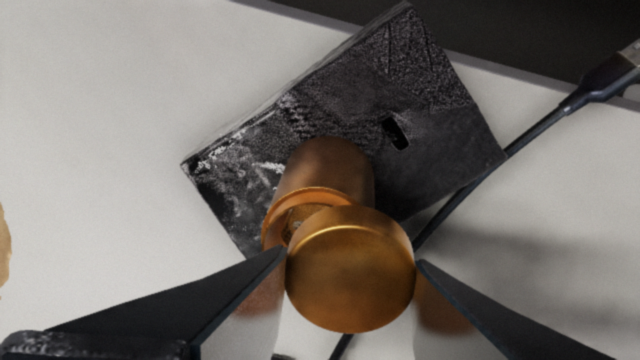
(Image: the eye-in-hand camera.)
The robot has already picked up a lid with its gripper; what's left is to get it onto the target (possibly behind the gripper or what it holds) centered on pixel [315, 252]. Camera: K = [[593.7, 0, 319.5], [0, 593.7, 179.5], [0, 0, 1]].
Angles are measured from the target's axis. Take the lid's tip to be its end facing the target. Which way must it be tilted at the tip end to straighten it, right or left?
right
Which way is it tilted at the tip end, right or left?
left
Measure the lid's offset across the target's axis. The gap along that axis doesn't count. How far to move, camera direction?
2.8 mm away from the camera.
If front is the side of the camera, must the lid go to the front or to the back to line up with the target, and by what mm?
To the back, 2.8 mm.
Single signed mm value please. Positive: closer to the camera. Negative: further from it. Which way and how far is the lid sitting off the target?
2.8
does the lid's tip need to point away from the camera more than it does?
yes
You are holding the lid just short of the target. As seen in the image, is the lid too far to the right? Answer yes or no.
Yes
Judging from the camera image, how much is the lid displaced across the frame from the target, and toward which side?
9.5 mm toward the right
